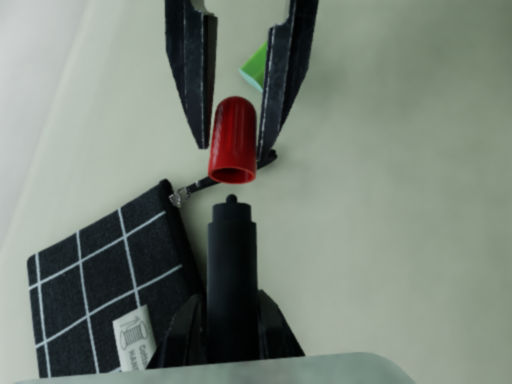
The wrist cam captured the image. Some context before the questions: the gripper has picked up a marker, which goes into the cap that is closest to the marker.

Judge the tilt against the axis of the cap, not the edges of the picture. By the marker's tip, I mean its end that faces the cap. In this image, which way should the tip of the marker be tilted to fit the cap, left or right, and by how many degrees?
Right, 4 degrees

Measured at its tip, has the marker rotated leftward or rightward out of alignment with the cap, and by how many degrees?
Leftward, 4°

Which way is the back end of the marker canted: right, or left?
It's canted right.

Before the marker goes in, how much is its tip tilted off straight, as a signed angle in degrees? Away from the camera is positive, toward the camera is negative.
-3°
